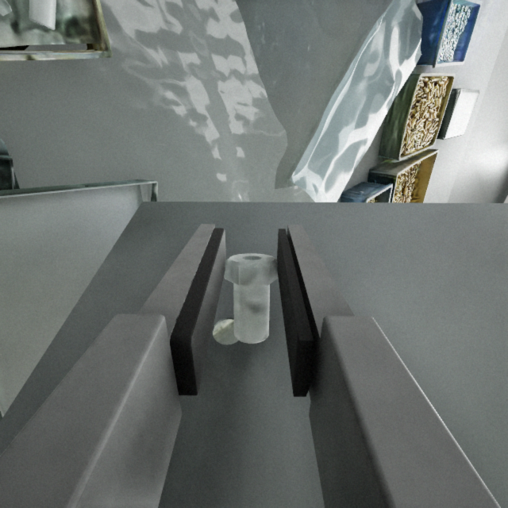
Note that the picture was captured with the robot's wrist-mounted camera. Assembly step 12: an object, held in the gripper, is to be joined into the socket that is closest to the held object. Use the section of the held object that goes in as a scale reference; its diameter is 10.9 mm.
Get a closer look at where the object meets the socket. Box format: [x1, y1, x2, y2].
[120, 260, 320, 460]
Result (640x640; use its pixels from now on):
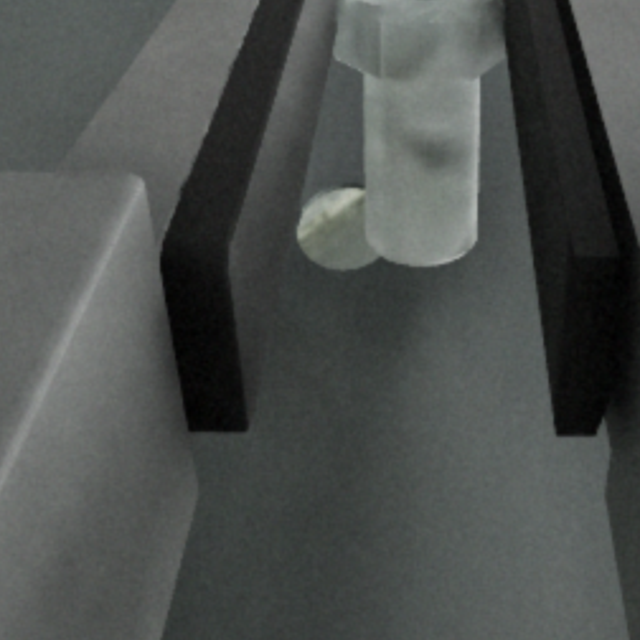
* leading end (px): (421, 240)
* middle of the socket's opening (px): (346, 225)
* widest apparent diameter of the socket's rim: 101 px
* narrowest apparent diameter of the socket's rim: 85 px
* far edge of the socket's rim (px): (345, 183)
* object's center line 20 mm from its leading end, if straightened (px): (418, 105)
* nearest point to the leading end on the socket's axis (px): (340, 171)
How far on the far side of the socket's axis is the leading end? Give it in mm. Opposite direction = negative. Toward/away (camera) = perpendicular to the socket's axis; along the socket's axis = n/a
-9.2
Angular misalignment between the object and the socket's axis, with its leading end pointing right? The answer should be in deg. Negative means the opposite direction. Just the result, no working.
-4
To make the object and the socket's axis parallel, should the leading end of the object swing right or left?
right
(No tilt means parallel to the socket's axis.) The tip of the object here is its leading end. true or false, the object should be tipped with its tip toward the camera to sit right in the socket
false
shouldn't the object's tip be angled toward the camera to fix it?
no
